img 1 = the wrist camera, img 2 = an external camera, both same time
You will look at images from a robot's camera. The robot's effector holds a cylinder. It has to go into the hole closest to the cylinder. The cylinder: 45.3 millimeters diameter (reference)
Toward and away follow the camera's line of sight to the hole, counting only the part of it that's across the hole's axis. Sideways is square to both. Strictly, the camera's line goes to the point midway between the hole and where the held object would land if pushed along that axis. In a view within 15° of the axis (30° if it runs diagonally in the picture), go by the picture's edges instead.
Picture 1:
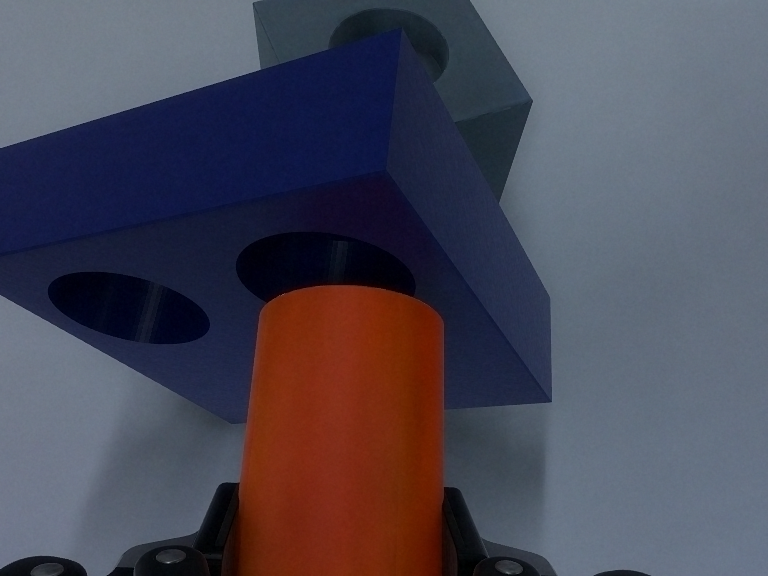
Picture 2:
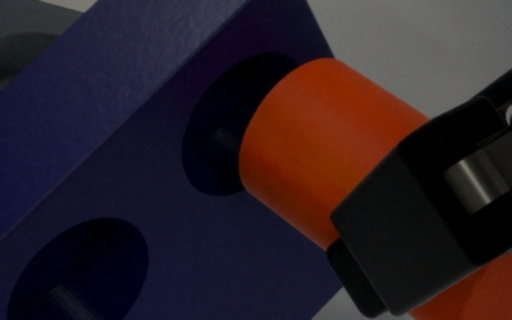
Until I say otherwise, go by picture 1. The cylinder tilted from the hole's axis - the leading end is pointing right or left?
Left
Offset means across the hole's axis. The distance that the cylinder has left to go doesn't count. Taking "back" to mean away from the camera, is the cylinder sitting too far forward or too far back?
too far forward
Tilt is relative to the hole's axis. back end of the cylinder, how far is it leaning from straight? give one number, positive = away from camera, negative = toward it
+3°
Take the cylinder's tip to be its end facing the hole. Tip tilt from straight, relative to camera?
3° toward the camera.
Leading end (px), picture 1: (352, 324)
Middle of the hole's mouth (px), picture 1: (325, 281)
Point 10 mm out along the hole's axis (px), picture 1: (320, 315)
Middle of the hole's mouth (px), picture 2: (247, 125)
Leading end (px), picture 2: (297, 128)
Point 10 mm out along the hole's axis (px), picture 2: (269, 142)
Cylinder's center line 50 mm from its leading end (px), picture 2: (428, 221)
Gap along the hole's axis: 13 mm
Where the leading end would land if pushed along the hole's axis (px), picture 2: (269, 108)
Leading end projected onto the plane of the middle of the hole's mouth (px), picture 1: (357, 279)
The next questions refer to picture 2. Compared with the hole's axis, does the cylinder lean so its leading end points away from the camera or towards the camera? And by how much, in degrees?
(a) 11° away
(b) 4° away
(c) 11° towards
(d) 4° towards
d
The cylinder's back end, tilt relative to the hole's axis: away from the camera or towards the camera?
Away
